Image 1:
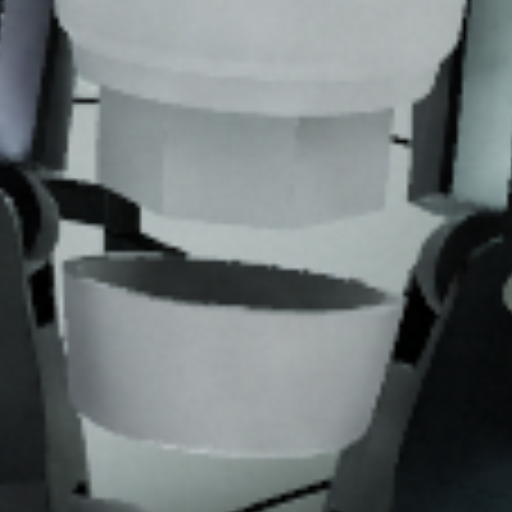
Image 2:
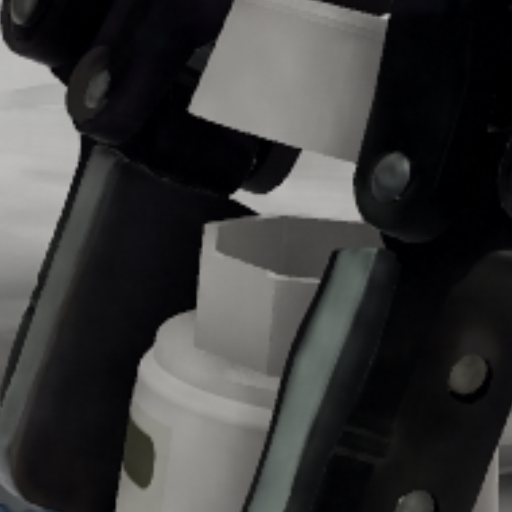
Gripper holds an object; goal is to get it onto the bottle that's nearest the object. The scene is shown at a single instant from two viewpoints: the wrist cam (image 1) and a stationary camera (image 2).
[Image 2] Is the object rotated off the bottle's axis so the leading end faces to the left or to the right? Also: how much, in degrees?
Left, 9.9 deg
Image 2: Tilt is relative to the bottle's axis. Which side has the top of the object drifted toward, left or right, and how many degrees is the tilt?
Right, 9.9°
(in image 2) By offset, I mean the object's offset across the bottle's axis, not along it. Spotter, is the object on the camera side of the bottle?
No
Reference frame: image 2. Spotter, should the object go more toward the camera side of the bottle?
Yes
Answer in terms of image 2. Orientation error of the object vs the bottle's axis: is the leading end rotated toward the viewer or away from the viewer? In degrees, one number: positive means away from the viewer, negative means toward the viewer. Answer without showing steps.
-11.2
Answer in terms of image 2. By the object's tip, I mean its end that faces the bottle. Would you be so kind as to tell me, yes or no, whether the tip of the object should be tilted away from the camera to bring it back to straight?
Yes
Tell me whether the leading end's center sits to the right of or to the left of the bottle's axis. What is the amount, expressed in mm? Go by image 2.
Right, 0.9 mm
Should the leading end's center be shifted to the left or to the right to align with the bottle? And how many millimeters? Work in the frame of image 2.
Left, 0.9 mm
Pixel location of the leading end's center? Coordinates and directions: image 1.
(232, 281)
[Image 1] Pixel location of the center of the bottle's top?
(245, 177)
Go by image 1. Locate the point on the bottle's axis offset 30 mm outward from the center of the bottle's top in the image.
(227, 451)
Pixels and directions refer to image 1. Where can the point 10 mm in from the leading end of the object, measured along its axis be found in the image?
(222, 382)
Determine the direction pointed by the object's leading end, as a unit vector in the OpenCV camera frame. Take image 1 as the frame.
[0.10, -1.00, 0.00]
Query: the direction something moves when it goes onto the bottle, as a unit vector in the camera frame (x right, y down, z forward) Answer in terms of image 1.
[0.06, -0.97, -0.25]
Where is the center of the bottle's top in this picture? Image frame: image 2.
(329, 248)
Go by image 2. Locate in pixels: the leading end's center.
(347, 153)
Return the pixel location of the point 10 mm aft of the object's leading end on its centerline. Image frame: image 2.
(373, 59)
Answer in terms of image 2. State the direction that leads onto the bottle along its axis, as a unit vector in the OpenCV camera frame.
[-0.05, 0.97, 0.25]
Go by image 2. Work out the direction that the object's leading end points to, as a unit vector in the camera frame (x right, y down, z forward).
[-0.25, 0.96, 0.08]
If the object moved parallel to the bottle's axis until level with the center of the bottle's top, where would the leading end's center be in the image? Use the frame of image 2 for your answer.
(338, 245)
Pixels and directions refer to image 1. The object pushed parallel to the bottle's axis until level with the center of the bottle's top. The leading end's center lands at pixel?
(238, 182)
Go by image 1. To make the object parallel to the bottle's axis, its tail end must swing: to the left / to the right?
Right
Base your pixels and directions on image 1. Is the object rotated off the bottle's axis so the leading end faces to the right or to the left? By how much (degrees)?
Right, 2.1 deg
